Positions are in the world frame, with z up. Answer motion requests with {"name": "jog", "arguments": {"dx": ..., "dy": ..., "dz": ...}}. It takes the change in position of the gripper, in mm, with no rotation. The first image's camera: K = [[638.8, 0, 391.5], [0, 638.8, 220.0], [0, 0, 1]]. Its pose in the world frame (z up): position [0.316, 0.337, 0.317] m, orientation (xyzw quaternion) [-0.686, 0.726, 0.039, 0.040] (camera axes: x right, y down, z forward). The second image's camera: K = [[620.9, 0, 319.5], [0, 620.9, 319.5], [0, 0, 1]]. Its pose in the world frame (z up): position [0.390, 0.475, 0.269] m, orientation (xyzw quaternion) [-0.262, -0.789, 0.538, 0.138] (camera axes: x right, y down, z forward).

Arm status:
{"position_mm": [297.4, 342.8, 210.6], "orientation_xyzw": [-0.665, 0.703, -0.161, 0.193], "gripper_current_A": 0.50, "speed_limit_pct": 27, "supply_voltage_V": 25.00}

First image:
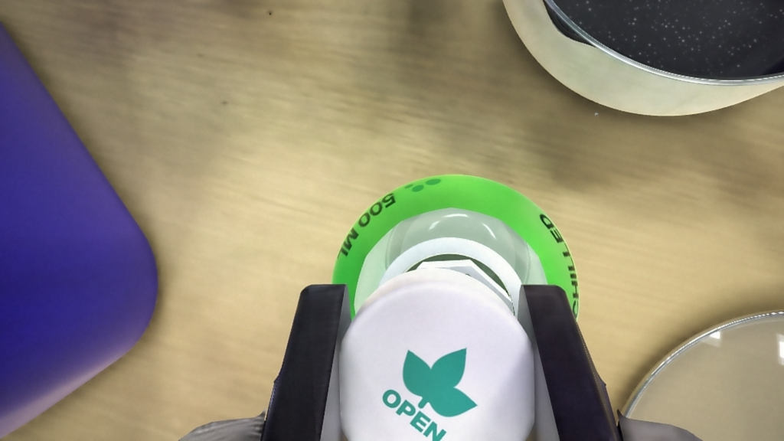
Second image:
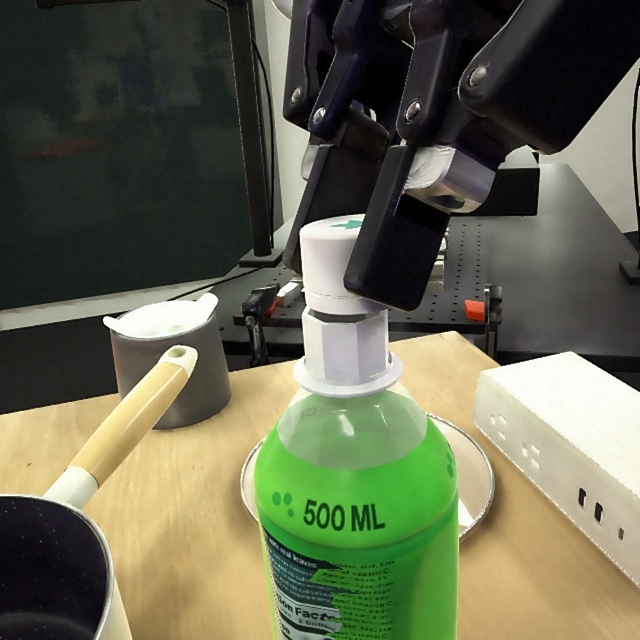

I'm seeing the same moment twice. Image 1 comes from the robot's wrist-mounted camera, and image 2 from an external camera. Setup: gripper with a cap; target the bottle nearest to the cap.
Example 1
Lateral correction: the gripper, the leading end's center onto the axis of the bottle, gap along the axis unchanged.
{"name": "jog", "arguments": {"dx": 3.2, "dy": -2.6, "dz": 0.0}}
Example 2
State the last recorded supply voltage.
25.00 V
